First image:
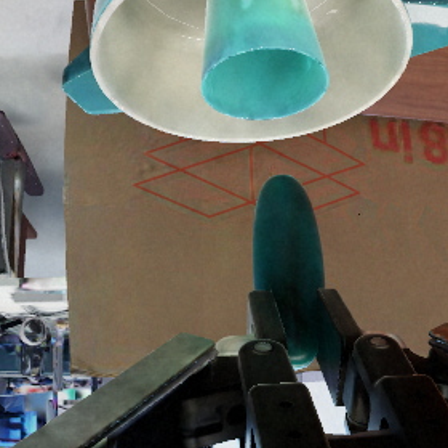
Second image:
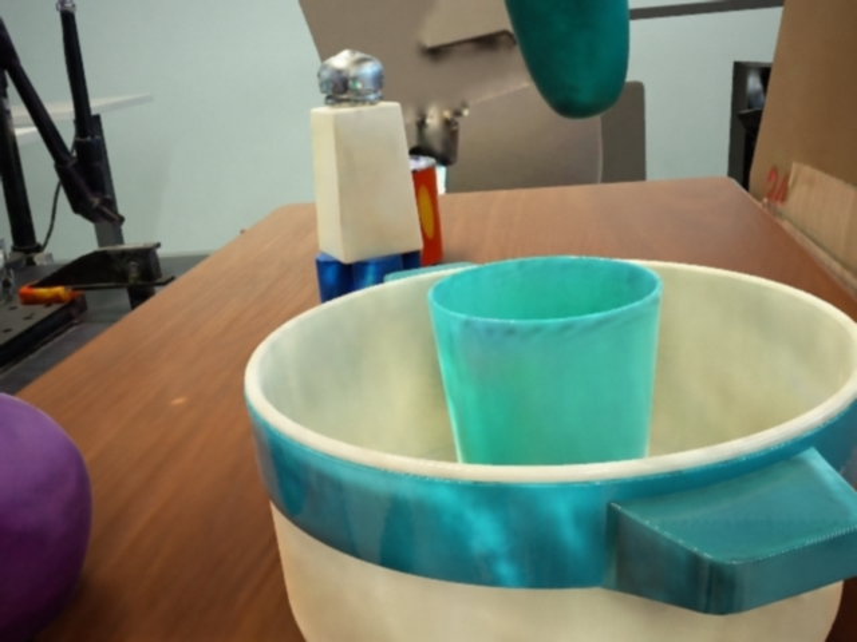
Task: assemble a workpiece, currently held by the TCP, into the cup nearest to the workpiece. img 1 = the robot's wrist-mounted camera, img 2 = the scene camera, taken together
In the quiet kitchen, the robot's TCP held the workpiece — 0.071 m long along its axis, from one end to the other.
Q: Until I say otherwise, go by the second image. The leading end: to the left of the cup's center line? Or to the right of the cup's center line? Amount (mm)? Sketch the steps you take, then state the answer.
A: Leading end at [589, 116], cup at [542, 285]
Gap along the axis ≈ 33.5 mm
Pushed straight in, it lands at [594, 276]
Its miss has a component of 52.6 px to the right
Scale that way ≈ 4.78 px/mm
Offset = 52.6 / 4.78 = 11.0 mm
Answer: right, 11.0 mm

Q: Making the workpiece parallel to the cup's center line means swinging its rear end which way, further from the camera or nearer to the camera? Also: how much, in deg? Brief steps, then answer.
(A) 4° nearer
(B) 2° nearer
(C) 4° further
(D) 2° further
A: If it were straight, the workpiece would be seen about 84° from end-on
It's seen about 80° from end-on
Its rear end leans 84 - 80 = 4° nearer to the camera, so its leading end points further from the camera
Answer: C

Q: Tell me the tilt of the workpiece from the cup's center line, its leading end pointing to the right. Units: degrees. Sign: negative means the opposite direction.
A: +9

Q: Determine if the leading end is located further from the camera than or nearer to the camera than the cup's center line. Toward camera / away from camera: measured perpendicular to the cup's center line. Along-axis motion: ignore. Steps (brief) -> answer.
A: The second image: leading end at [589, 116], cup at [542, 285]
The first image: leading end at [281, 179], cup at [265, 87]
Let g be the gap along the axis, d the offset away from the second image's camera, and s the offset to the right in the second image
s ≈ 11.0 mm
In the second image it looks 33.5 mm out along the axis: 0.96 g + 0.27 d - 0.01 s = 33.5
In the first image it looks 2.0 mm across the axis (right is positive): 0.96 d - 0.27 s = 2.0
Solving: g = 33.6 mm, d = 5.2 mm
Answer: further
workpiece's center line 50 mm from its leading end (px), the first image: [289, 307]
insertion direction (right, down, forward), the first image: [-0.03, -0.96, 0.27]
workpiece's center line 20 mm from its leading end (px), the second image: [570, 16]
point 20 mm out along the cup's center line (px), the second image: [537, 190]
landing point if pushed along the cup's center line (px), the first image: [272, 103]

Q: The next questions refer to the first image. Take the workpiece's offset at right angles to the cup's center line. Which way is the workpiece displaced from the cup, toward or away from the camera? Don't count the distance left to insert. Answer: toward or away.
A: away

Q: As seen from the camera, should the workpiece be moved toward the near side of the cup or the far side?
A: near
